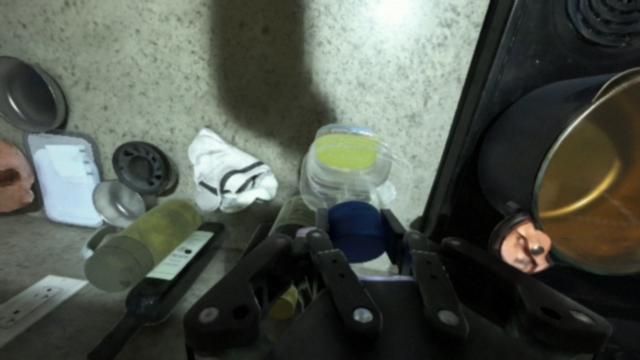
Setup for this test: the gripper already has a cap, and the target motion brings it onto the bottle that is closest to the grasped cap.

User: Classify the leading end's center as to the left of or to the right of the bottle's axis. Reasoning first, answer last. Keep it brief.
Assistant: Leading end at [351, 217], bottle at [361, 211]
Gap along the axis ≈ 10.3 mm
Pushed straight on, it lands at [350, 211]
Its miss has a component of 11.2 px left
Scale that way ≈ 1.28 px/mm
Offset = 11.2 / 1.28 = 8.8 mm
So: Left

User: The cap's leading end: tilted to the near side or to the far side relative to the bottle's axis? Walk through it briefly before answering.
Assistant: If it were straight, the cap would be seen about 29° from end-on
It's seen about 55° from end-on
Its rear end leans 55 - 29 = 26° to the far side, so its leading end points to the near side
So: Near side
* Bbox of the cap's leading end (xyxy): [323, 200, 379, 232]
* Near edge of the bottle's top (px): [358, 189]
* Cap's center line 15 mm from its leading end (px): [353, 235]
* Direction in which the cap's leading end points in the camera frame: [-0.01, -0.71, 0.70]
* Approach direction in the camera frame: [0.07, -0.33, 0.94]
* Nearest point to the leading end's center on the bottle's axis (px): [363, 217]
